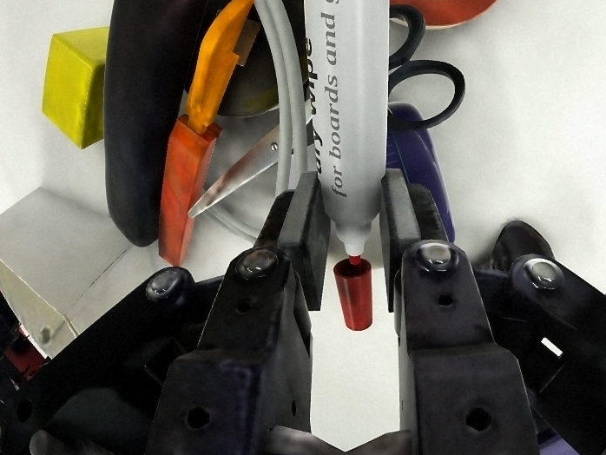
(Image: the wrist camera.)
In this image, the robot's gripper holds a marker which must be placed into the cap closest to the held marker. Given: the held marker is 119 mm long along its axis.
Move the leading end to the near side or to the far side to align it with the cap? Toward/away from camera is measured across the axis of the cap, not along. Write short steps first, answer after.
Leading end at (355, 262), cap at (352, 267)
Gap along the axis ≈ 6.7 mm
Pushed straight in, it lands at (356, 277)
Its miss has a component of 11.0 px to the near side
Scale that way ≈ 1.48 px/mm
Offset = 11.0 / 1.48 = 7.4 mm
Answer: far side
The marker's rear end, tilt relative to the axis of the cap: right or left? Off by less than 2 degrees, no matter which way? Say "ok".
right
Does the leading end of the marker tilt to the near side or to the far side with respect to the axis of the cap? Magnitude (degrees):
15 degrees to the far side
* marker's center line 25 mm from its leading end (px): (352, 205)
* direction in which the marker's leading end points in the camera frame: [0.01, 0.77, 0.64]
